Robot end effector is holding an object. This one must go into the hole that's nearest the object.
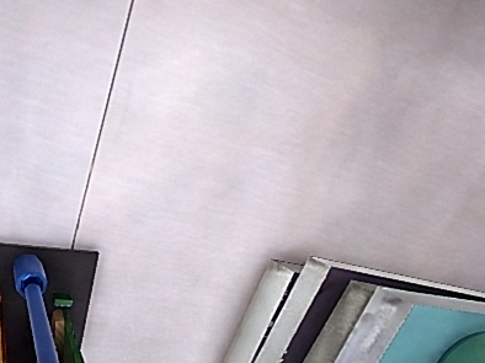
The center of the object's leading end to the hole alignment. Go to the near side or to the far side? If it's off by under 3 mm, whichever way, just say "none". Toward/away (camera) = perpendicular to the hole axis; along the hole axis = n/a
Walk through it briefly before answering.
Leading end at (32, 288), hole at (31, 285)
Gap along the axis ≈ 0.3 mm
Pushed straight in, it lands at (32, 288)
Its miss has a component of 2.7 px to the far side
Scale that way ≈ 1.49 px/mm
Offset = 2.7 / 1.49 = 1.8 mm
Answer: none
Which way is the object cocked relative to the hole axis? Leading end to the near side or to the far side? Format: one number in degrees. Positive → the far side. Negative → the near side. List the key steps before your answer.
If it were straight, the object would be seen about 26° from end-on
It's seen about 27° from end-on
Its back end leans 27 - 26 = 1° to the far side, so its leading end points to the near side
Answer: -1
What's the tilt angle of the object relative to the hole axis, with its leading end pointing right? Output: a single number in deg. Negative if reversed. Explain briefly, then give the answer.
Leading end at (32, 288)
50 mm back along its center line: (41, 332)
If it were straight, that would be at (42, 330)
The difference has a component of 0.7 px left
At about 2.02 px/mm, that's 0.7 / 2.02 = 0.3 mm
Its back end leans asin(0.3 / 50) = 0° that way
Answer: 0
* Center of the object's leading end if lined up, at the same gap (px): (31, 285)
